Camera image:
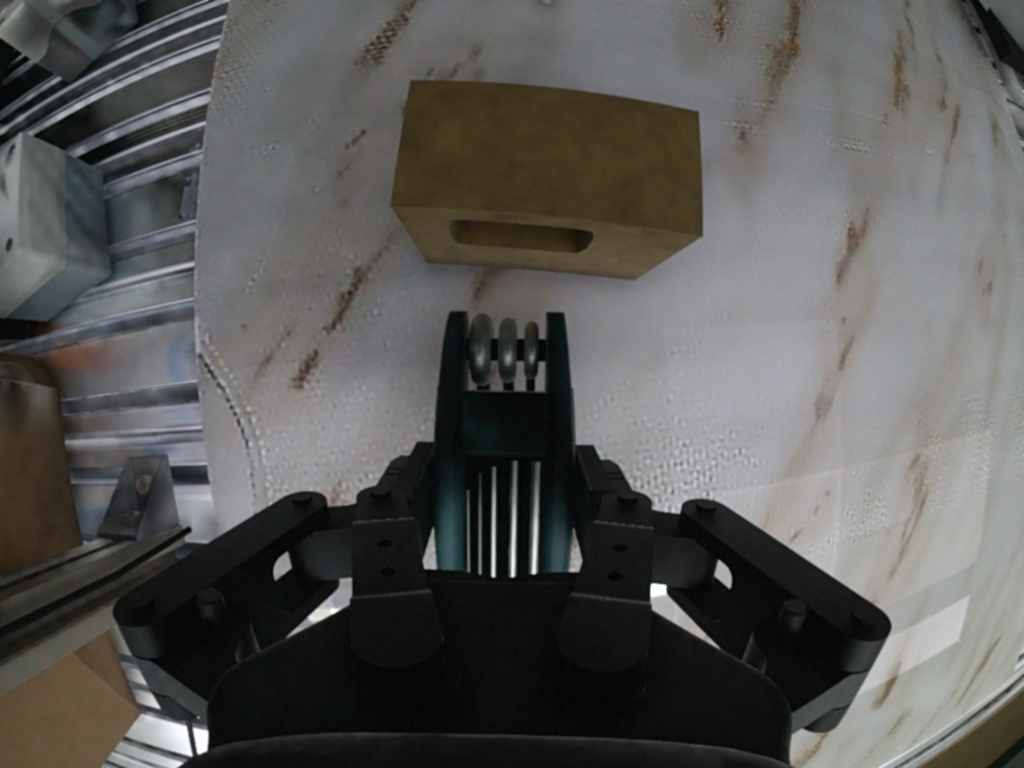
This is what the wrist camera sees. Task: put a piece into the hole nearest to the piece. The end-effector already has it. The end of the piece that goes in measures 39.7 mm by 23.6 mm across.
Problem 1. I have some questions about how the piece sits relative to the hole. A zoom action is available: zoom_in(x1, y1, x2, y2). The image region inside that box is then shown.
zoom_in(270, 70, 790, 590)
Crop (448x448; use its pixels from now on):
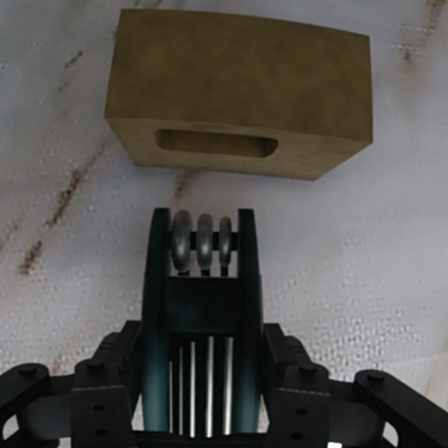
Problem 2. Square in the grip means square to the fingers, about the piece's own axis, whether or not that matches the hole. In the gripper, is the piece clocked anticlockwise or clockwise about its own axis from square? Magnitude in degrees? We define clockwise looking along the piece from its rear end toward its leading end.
anticlockwise, 2°
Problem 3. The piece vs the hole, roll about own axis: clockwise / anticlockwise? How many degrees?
anticlockwise, 3°
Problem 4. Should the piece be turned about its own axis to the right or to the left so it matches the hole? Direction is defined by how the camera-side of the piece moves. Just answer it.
right
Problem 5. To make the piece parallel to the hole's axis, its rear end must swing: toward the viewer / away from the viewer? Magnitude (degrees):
0°
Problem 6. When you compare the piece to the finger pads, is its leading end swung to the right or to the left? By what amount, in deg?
0°
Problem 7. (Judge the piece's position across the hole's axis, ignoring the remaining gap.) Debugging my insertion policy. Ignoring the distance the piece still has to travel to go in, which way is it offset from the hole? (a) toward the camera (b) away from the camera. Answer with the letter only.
a
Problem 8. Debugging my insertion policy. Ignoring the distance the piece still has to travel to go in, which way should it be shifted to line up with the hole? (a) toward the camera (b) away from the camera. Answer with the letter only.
b
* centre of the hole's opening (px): (215, 144)
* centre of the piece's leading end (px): (204, 208)
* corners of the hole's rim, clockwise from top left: (151, 128), (283, 139), (268, 158), (158, 149)
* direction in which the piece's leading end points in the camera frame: [0.02, -1.00, -0.03]
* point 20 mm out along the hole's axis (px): (211, 196)
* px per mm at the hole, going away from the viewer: 0.7
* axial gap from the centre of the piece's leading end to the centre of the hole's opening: 25.9 mm
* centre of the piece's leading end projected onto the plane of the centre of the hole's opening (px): (209, 136)
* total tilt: 3°
